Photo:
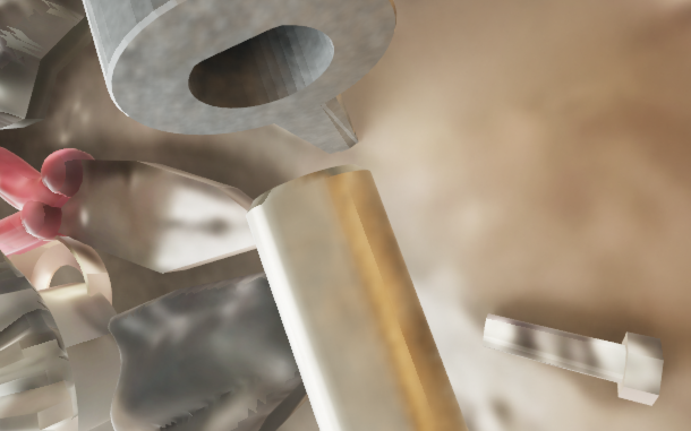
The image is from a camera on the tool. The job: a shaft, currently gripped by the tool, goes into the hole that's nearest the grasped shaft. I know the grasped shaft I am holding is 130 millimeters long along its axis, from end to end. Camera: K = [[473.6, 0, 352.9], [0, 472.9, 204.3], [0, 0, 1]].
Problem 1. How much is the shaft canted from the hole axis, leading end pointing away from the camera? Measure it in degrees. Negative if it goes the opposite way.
-4
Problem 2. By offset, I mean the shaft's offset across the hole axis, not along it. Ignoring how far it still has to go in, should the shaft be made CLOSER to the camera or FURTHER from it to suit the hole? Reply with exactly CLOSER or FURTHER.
CLOSER
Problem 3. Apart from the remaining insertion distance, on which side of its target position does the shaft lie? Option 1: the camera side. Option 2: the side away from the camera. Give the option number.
2
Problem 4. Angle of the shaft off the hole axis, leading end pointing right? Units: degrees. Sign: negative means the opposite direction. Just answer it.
-1
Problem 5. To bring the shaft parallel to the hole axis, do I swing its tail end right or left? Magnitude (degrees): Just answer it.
Left, 1 deg
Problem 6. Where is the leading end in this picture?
(306, 185)
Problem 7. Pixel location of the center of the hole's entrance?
(264, 71)
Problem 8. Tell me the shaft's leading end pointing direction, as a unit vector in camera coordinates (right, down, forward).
[-0.35, -0.93, 0.10]
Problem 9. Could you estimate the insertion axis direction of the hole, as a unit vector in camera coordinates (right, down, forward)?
[-0.34, -0.93, 0.16]
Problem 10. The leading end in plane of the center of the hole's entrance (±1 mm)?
No
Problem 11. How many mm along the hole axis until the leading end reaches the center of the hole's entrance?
18.7 mm
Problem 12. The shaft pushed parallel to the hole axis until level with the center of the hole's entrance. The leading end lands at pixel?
(268, 77)
